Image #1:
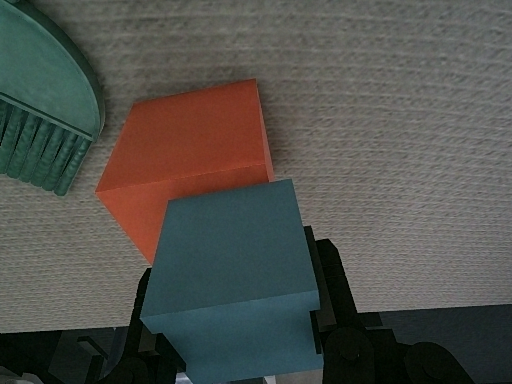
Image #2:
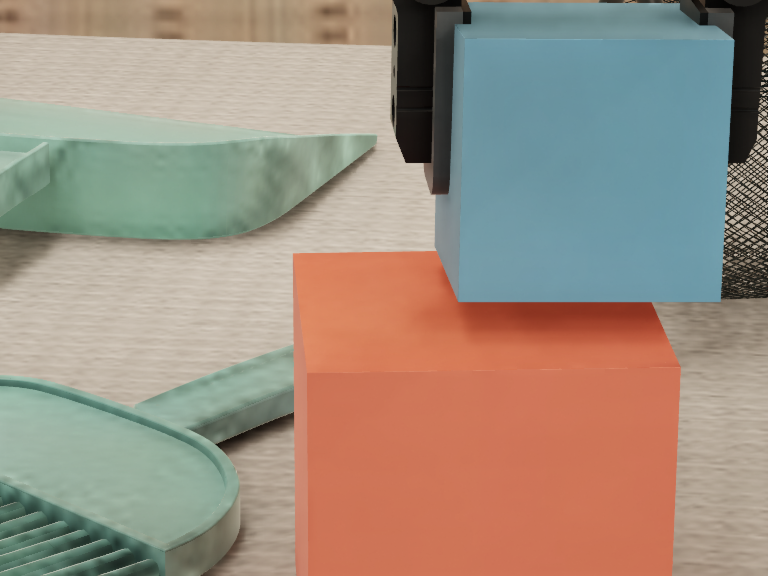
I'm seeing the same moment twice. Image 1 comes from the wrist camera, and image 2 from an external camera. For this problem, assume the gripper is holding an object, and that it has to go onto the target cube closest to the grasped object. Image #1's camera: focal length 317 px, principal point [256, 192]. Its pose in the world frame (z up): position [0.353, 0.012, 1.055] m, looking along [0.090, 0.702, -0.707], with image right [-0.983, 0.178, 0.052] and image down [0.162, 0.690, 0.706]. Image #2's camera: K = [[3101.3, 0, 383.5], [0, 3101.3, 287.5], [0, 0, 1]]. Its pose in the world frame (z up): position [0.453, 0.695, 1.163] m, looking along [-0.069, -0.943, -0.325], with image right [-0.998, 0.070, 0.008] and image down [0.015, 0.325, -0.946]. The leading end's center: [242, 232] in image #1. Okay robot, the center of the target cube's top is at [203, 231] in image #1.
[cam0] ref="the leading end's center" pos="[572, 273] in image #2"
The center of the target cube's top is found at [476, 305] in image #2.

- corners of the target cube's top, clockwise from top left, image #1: [92, 192], [266, 162], [286, 260], [160, 278]
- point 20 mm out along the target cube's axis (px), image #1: [200, 269]
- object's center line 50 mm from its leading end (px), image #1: [245, 345]
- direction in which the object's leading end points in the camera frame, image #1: [-0.05, -0.63, 0.78]
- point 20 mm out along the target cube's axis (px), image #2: [478, 208]
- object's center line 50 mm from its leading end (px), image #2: [580, 19]
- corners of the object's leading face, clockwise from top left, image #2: [433, 246], [676, 246], [721, 302], [458, 302]
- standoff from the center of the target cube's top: 5.7 mm
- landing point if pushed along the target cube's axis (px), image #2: [571, 300]
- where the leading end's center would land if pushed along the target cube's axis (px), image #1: [242, 222]
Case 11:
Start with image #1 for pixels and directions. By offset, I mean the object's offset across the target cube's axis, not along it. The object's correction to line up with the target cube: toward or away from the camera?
Away
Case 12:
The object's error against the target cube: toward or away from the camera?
Toward
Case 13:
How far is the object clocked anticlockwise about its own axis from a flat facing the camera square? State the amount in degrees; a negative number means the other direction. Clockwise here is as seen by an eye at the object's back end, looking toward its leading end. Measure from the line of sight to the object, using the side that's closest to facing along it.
+11
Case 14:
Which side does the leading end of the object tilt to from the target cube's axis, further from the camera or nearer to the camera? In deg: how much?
further, 6°
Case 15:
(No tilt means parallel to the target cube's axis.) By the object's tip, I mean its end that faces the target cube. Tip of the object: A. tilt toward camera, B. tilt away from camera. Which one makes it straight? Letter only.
A
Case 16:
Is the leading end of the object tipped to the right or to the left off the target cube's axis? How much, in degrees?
right, 1°
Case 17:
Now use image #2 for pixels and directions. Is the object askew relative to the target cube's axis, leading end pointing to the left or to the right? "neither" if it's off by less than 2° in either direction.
neither
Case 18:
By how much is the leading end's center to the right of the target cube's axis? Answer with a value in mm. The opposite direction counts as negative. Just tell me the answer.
+18.5
